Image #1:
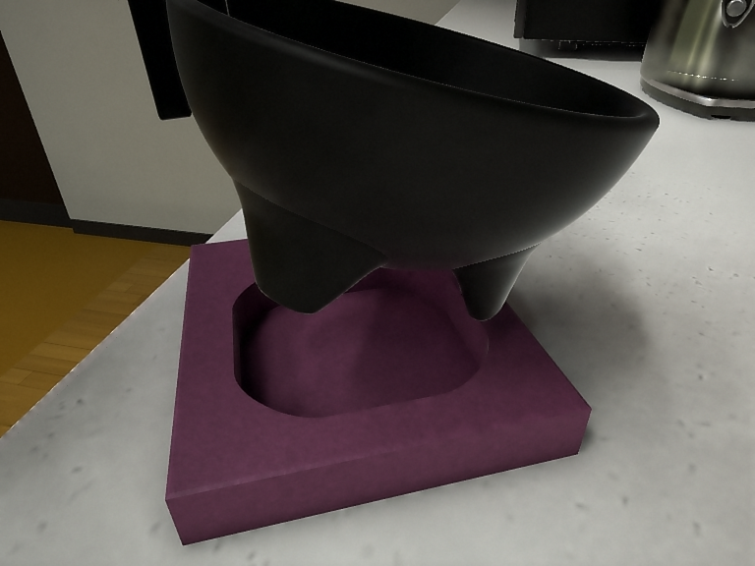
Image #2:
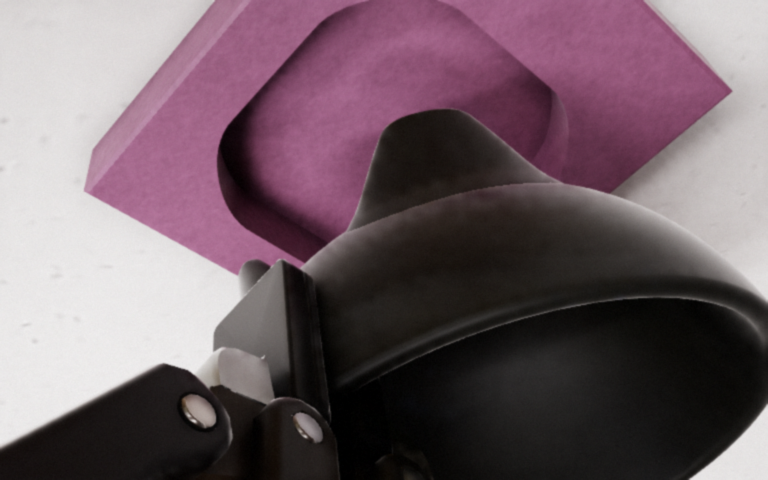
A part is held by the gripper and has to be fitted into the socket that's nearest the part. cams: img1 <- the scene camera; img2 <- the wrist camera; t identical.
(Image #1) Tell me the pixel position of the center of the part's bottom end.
(368, 250)

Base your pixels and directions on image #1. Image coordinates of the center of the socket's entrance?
(354, 319)

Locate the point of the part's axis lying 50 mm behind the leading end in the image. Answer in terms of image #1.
(408, 90)

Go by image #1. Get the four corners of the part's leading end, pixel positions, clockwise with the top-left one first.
(245, 189), (434, 210), (519, 325), (257, 315)

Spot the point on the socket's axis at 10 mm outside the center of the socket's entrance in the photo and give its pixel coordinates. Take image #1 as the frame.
(353, 296)

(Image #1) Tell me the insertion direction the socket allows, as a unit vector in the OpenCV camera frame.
[0.01, 0.84, 0.55]

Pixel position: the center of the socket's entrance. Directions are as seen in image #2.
(395, 162)

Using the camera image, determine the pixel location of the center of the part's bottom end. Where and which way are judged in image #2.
(418, 245)

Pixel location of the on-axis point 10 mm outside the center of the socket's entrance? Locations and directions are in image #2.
(400, 184)

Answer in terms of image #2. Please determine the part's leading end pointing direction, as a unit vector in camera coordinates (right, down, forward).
[-0.27, -0.74, 0.61]

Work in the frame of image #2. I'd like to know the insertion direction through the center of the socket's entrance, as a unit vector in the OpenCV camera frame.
[-0.12, -0.63, 0.77]

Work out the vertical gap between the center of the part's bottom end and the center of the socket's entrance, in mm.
29 mm

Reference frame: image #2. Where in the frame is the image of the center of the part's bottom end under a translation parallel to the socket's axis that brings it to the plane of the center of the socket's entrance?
(402, 177)

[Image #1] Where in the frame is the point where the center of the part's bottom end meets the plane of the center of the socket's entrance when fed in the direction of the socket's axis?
(369, 321)

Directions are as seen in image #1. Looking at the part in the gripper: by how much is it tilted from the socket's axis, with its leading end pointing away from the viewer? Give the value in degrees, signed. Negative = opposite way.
-1

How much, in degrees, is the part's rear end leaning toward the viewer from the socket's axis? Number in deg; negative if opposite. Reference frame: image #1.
-1

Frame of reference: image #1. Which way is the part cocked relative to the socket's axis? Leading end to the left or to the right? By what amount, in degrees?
left, 14 degrees

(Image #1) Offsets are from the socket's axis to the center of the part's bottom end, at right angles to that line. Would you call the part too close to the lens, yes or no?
Yes

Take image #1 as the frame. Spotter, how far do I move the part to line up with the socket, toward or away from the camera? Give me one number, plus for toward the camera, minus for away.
-1 mm

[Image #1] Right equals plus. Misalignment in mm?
5 mm

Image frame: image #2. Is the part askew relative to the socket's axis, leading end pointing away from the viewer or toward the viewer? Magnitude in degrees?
toward, 12 degrees

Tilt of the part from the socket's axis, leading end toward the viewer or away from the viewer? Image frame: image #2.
toward
